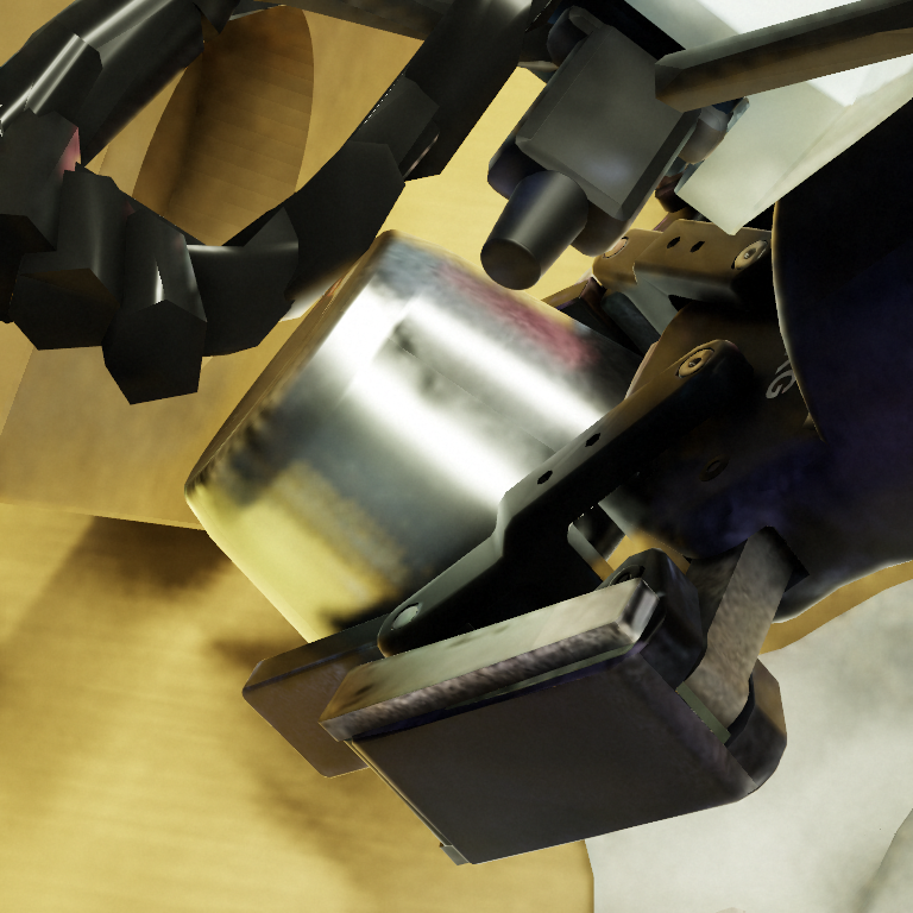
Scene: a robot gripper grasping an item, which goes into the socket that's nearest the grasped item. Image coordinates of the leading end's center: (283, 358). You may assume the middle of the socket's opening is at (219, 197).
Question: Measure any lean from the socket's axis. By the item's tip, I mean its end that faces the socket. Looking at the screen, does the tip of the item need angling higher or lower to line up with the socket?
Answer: Lower
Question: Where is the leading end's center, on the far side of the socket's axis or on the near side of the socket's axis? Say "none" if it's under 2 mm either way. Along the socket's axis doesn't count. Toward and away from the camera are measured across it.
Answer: Far side
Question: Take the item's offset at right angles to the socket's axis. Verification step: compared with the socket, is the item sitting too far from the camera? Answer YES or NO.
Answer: YES
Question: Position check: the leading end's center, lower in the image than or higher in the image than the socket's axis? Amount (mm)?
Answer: 21 mm lower
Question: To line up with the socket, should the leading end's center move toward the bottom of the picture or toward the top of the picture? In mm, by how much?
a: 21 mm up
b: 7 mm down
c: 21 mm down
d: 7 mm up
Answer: a
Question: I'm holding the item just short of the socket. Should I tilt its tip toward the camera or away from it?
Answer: Away from the camera.
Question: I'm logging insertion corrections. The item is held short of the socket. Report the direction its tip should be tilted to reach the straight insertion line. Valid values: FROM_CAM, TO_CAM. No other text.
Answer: FROM_CAM
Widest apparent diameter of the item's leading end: 341 px
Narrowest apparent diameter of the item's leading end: 19 px
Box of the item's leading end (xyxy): [178, 224, 389, 492]
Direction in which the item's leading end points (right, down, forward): [-0.78, -0.61, -0.14]
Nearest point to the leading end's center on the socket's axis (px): (298, 225)
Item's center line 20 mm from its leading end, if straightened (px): (392, 398)
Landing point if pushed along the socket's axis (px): (207, 329)
